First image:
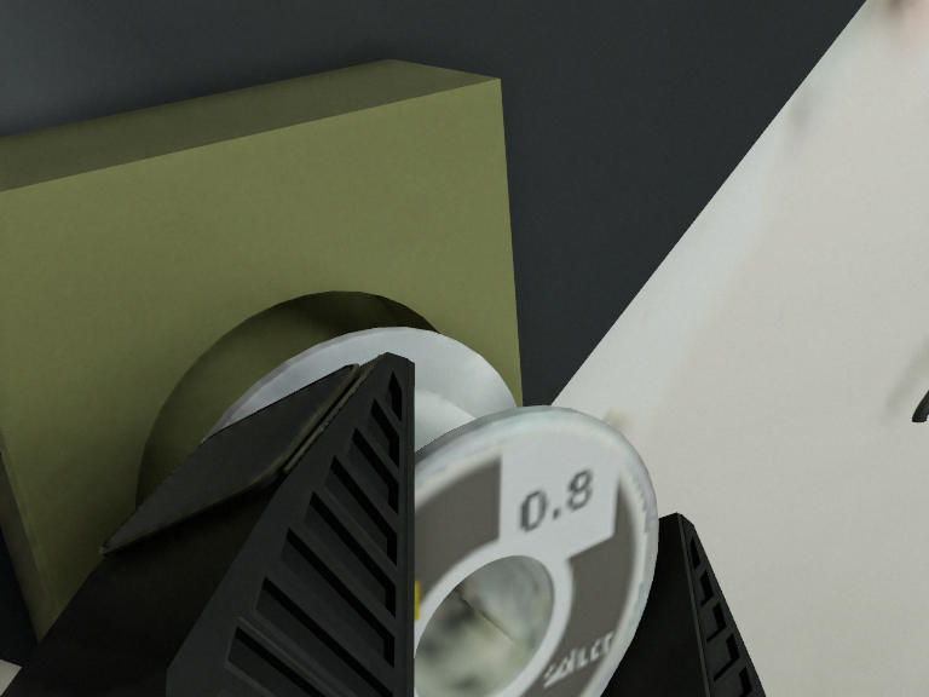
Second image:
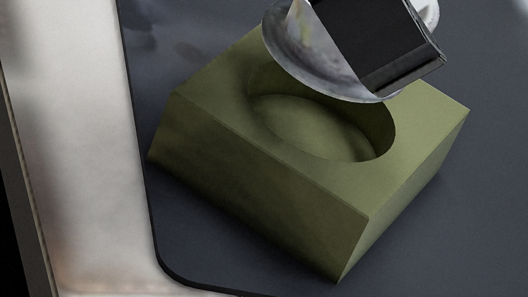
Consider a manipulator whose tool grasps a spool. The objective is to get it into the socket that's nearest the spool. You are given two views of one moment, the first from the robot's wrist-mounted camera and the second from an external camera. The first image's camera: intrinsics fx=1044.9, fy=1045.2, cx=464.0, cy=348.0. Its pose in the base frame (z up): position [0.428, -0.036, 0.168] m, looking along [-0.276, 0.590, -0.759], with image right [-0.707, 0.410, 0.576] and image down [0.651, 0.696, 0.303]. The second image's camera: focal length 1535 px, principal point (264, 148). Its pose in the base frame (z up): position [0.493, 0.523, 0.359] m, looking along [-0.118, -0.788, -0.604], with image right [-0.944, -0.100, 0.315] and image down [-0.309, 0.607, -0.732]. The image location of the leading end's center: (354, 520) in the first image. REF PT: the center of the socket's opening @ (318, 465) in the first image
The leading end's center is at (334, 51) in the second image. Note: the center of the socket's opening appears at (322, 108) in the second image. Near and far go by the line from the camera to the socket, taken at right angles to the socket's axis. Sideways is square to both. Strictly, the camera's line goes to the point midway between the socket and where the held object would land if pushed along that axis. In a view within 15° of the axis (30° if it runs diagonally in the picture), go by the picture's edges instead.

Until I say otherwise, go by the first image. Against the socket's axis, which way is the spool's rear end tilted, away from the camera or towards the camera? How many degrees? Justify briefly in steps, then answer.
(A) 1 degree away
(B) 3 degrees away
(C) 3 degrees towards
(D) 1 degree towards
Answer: If it were straight, the spool would be seen about 41° from end-on
It's seen about 44° from end-on
Its rear end leans 44 - 41 = 3° away from the camera, so its leading end points towards the camera
Answer: B
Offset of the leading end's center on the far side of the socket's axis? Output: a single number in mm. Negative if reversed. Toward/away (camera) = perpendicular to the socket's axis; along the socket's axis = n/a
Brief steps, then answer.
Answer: The first image: leading end at (354, 520), socket at (318, 465)
The second image: leading end at (334, 51), socket at (322, 108)
Let g be the gap along the axis, d the offset away from the first image's camera, and s the offset downward in the first image
s ≈ 2.7 mm
In the first image it looks 8.6 mm out along the axis: 0.61 g + 0.79 d - 0.01 s = 8.6
In the second image it looks 20.9 mm out along the axis: 0.82 g - 0.54 d - 0.19 s = 20.9
Solving: g = 22.1 mm, d = -6.1 mm
Answer: -6.1
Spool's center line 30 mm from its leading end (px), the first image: (489, 635)
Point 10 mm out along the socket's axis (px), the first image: (349, 491)
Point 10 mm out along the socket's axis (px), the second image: (331, 88)
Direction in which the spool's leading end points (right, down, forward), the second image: [-0.32, 0.69, 0.64]
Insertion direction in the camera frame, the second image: [-0.31, 0.73, 0.60]
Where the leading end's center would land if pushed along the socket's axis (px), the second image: (314, 96)
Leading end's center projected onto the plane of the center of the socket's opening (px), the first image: (283, 458)
